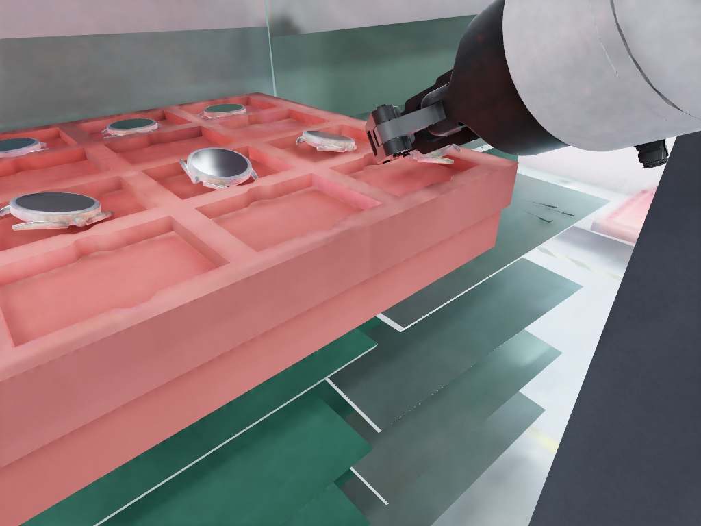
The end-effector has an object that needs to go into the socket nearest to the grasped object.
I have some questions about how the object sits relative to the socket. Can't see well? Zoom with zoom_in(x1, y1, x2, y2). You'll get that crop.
zoom_in(280, 10, 600, 330)
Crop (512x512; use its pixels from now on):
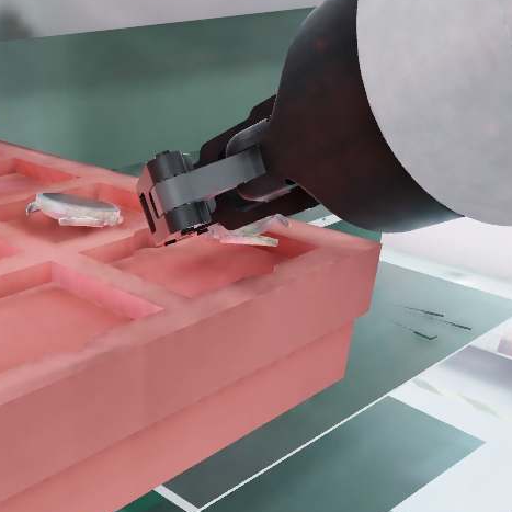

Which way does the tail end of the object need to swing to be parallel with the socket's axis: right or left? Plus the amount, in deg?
3.3 degrees left

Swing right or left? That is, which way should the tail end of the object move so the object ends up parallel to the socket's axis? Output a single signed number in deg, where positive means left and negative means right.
+3.3

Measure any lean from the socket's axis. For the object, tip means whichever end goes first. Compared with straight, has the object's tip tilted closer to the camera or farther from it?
Farther from the camera.

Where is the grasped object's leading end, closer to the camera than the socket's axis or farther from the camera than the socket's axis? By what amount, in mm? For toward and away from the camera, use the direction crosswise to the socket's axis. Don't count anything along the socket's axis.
7.7 mm farther

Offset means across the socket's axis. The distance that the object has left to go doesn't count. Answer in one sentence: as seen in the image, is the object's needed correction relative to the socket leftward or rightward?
Its needed correction is leftward.
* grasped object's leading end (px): [223, 225]
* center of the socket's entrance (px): [200, 249]
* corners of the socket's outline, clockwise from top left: [70, 250], [201, 211], [330, 249], [198, 301]
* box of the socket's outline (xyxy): [70, 211, 330, 301]
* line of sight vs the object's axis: 67.2 degrees
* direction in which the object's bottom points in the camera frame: [-0.04, 0.79, 0.61]
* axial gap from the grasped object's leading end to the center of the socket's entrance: 9.5 mm
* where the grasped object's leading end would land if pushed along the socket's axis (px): [221, 245]
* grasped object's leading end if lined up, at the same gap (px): [201, 230]
